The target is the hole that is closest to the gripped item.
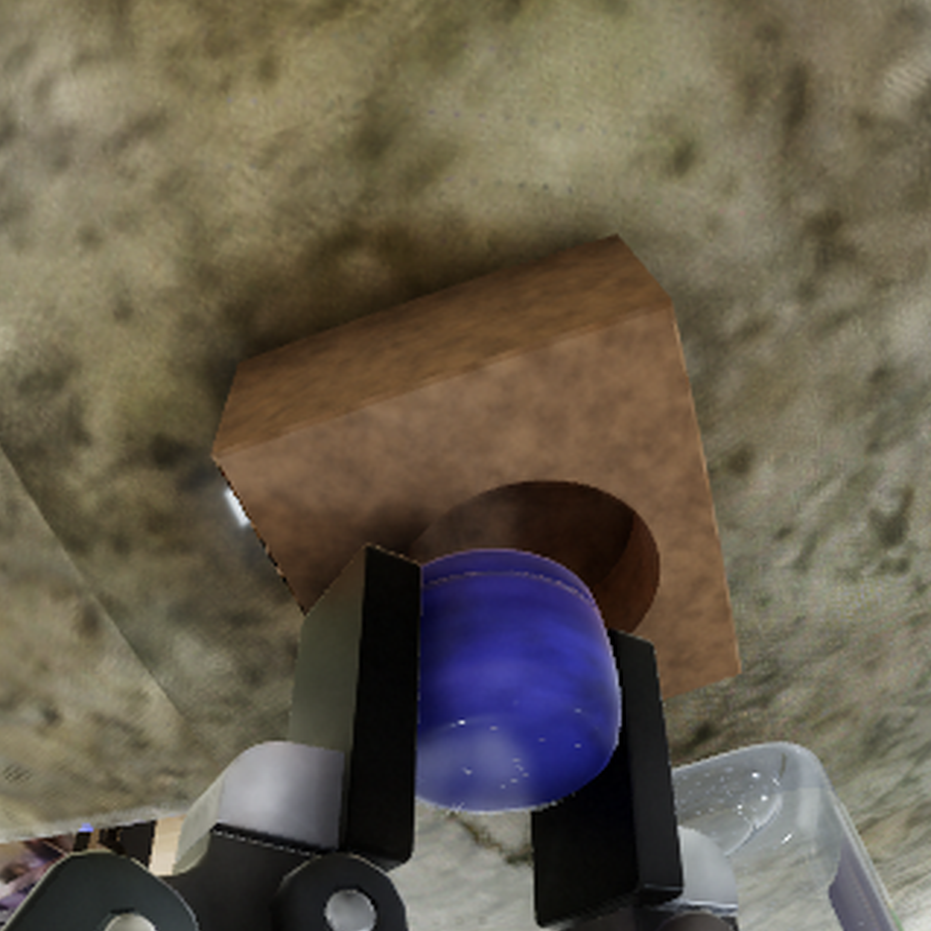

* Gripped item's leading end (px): [485, 617]
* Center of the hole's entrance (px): [531, 590]
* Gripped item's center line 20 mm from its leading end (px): [496, 747]
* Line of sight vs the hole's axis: 41.6°
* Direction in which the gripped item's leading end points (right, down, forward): [-0.08, -0.65, 0.76]
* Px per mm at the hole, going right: 7.3
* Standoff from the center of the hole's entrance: 4.3 mm
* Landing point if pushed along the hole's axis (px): [482, 596]
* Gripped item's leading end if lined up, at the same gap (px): [536, 610]

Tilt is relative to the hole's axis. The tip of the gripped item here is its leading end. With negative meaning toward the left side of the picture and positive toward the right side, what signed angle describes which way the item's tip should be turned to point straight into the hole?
-4.2°

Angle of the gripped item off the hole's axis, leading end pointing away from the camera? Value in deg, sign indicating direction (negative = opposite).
-8.3

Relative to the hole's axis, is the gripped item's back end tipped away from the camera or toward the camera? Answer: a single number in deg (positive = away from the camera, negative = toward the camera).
8.3
